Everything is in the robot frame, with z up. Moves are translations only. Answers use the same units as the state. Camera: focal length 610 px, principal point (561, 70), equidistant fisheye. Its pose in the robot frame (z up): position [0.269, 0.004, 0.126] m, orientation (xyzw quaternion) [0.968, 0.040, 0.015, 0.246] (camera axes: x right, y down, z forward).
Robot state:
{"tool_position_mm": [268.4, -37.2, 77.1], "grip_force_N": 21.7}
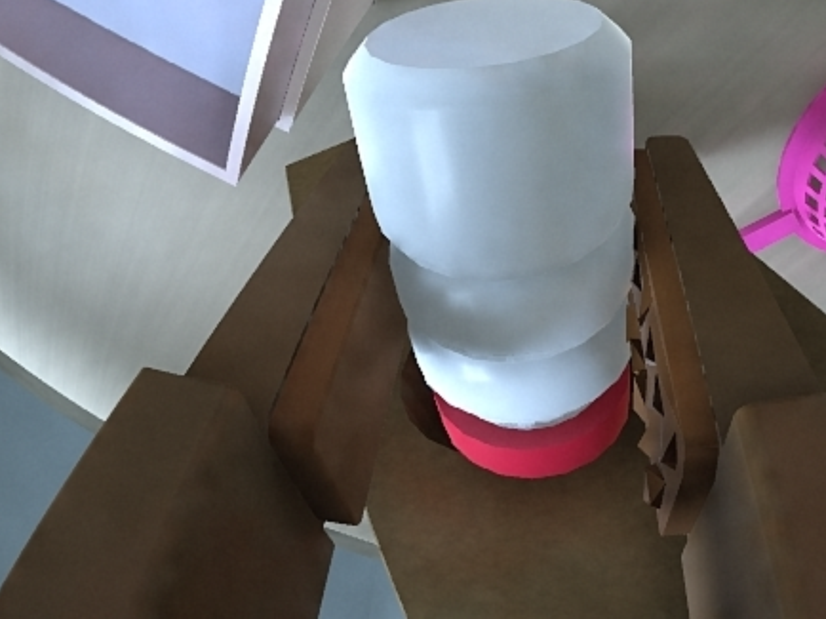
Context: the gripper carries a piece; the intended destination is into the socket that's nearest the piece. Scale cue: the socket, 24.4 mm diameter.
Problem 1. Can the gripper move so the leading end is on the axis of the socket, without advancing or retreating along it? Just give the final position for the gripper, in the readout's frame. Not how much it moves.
[261.7, -39.0, 68.7]
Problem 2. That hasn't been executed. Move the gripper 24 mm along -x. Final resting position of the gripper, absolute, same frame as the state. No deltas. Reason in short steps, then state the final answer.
Now at [268.4, -37.2, 77.1]
Move by [-24.0, 0.0, 0.0]
x: 268.4 - 24.0 = 244.4
y: -37.2 + 0.0 = -37.2
z: 77.1 + 0.0 = 77.1
Final answer: [244.4, -37.2, 77.1]
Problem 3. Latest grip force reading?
21.7 N
